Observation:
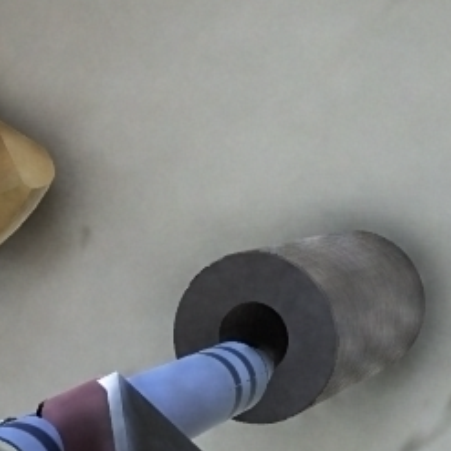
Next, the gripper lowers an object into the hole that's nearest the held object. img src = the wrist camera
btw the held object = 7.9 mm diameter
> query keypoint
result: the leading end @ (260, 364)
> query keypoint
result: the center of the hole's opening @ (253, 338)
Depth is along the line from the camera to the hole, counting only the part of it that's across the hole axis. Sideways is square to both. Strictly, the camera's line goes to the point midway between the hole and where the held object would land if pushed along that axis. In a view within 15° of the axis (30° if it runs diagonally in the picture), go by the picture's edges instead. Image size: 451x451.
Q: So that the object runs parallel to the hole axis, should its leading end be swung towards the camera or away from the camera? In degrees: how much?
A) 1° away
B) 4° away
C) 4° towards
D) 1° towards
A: C

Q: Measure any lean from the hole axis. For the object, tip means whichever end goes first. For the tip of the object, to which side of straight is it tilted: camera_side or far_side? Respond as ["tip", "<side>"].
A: ["tip", "far_side"]

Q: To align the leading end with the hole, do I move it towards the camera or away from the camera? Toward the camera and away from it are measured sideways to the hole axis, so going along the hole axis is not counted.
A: away

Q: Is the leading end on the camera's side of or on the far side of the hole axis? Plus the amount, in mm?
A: camera's side, 2.2 mm

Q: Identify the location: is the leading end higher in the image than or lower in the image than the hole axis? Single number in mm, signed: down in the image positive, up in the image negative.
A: 3.3
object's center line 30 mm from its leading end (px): (187, 397)
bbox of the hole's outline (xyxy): [218, 302, 288, 374]
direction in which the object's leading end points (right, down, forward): [0.24, -0.04, 0.97]
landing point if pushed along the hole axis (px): (278, 357)
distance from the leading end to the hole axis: 4.0 mm
